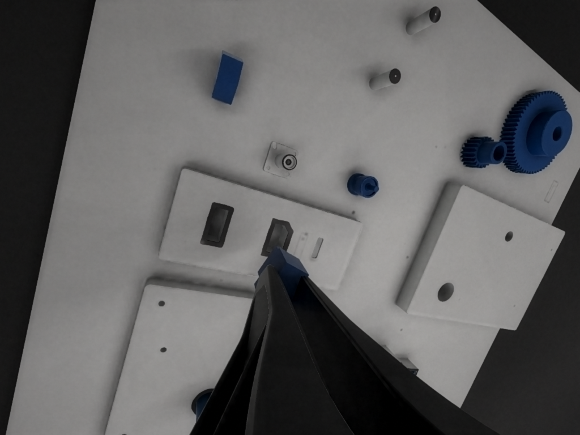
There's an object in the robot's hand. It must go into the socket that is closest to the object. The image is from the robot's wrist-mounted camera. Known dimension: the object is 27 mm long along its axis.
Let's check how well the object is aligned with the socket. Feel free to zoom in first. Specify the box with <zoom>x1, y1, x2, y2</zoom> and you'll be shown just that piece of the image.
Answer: <zoom>210, 210, 310, 310</zoom>
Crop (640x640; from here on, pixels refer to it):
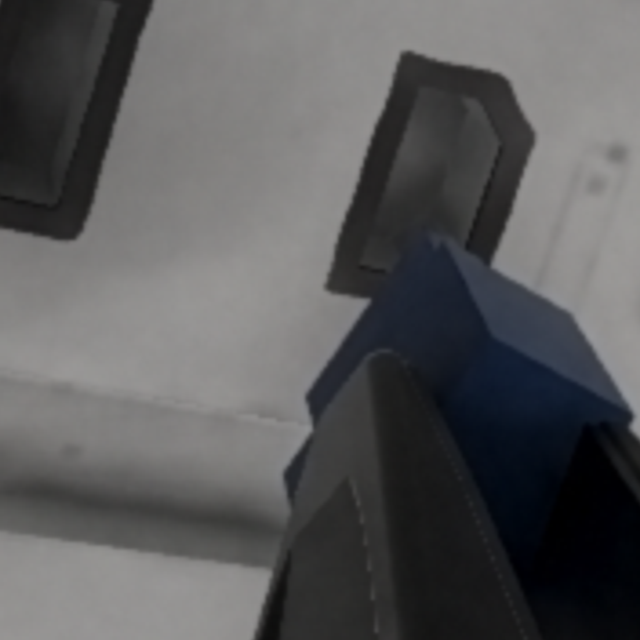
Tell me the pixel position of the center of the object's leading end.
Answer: x=403, y=333
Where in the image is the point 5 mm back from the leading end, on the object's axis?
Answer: x=414, y=360
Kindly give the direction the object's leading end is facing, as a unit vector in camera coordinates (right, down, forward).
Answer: [-0.23, -0.26, 0.94]
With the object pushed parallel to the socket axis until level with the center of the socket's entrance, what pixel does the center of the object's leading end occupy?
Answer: x=338, y=233
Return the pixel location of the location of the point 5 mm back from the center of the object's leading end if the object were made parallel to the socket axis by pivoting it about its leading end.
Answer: x=420, y=359
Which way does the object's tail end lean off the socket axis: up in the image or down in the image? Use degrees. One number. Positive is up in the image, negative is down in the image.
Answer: -1
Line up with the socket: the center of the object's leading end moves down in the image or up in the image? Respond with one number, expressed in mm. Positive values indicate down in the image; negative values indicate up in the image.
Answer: -3.2
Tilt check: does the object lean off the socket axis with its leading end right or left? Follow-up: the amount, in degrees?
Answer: 5° right
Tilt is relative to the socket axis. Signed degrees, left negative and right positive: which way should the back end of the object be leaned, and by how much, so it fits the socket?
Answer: +5°
